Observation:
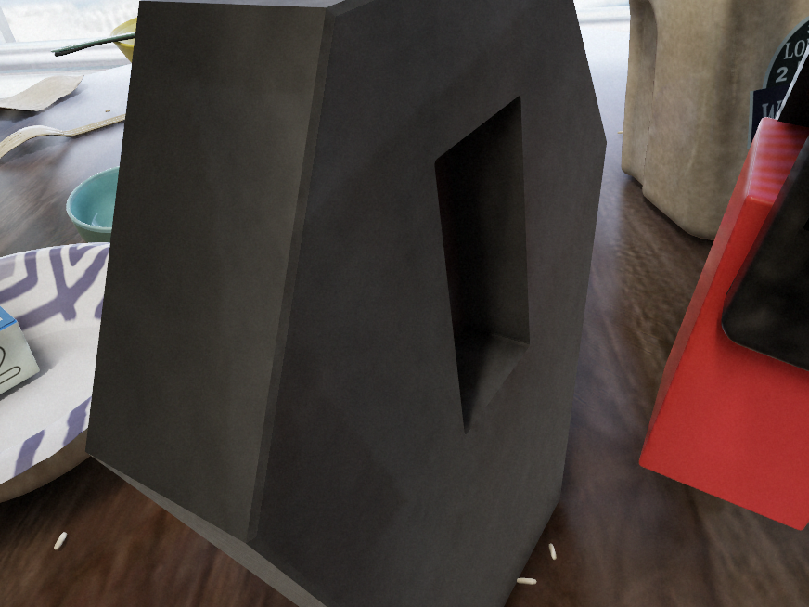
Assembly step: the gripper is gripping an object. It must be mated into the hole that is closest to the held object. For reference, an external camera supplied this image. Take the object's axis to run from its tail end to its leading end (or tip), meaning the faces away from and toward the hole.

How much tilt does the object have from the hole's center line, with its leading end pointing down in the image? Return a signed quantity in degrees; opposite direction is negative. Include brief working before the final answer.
Leading end at (695, 300)
10 mm back along its center line: (755, 320)
If it were straight, that would be at (757, 314)
The difference has a component of 5.4 px down in the image
At about 5.89 px/mm, that's 5.4 / 5.89 = 0.9 mm
Its tail end leans asin(0.9 / 10) = 5° that way, so its leading end points up in the image
So: -5
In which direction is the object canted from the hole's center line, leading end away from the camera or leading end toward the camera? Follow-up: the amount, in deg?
toward, 11°
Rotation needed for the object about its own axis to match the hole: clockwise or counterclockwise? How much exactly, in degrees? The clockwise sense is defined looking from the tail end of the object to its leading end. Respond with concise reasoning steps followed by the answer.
Across its leading end, its midline runs from (651, 412) to (755, 150)
Matched to the hole, that would run from (651, 411) to (755, 150)
So it's rolled about 0°
So: 0°
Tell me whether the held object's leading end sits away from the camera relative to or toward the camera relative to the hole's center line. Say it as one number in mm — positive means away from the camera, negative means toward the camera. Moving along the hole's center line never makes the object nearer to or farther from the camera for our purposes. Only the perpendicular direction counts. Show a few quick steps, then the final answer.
Leading end at (695, 300), hole at (491, 272)
Gap along the axis ≈ 37.7 mm
Pushed straight in, it lands at (503, 256)
Its miss has a component of 7.7 px away from the camera
Scale that way ≈ 2.03 px/mm
Offset = 7.7 / 2.03 = 3.8 mm
So: +3.8
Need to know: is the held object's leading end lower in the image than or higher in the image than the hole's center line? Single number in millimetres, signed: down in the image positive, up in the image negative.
-3.5
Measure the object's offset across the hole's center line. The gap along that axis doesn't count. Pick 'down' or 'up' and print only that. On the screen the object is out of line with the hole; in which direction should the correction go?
down
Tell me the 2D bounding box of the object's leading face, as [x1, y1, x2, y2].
[636, 113, 762, 466]
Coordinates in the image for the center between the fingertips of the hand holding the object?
(793, 282)
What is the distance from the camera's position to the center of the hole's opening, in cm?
13.6 cm
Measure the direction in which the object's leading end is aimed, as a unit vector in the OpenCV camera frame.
[-0.90, -0.31, 0.30]
